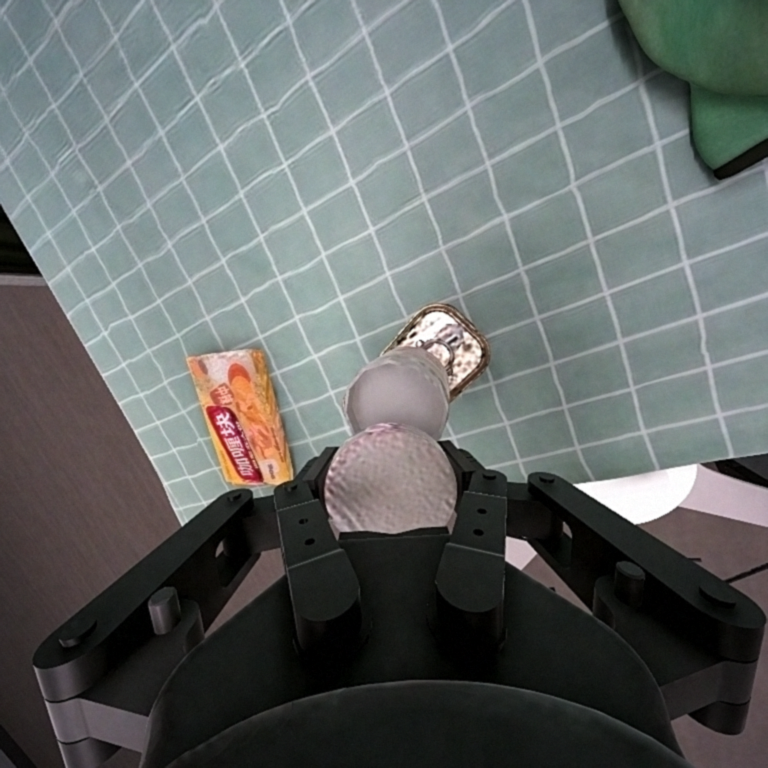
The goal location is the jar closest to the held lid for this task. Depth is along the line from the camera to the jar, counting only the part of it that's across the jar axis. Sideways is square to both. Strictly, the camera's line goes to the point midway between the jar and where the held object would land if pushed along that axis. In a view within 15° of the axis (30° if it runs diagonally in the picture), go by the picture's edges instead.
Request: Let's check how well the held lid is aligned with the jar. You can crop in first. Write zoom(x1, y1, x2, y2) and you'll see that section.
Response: zoom(230, 310, 560, 640)
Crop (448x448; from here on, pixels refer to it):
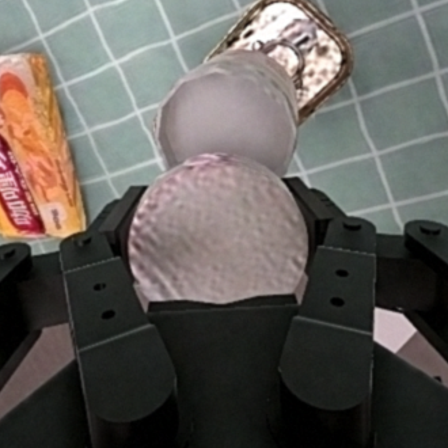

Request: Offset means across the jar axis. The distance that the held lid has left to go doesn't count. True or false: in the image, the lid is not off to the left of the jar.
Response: True

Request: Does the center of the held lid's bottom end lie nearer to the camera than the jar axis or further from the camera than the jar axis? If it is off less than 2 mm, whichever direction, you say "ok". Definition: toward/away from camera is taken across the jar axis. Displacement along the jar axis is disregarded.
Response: Further

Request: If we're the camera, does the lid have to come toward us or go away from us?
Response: toward us

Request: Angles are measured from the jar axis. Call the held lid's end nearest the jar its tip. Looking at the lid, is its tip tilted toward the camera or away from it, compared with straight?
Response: away

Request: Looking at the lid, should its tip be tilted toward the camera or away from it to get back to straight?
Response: toward

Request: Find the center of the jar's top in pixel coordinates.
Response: [221, 138]

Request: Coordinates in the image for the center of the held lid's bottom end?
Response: [217, 232]

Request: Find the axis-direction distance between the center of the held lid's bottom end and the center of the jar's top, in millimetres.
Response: 13.1

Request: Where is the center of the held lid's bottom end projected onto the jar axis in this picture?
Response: [212, 154]

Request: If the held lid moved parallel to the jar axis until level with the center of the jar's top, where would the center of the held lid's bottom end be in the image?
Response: [225, 211]
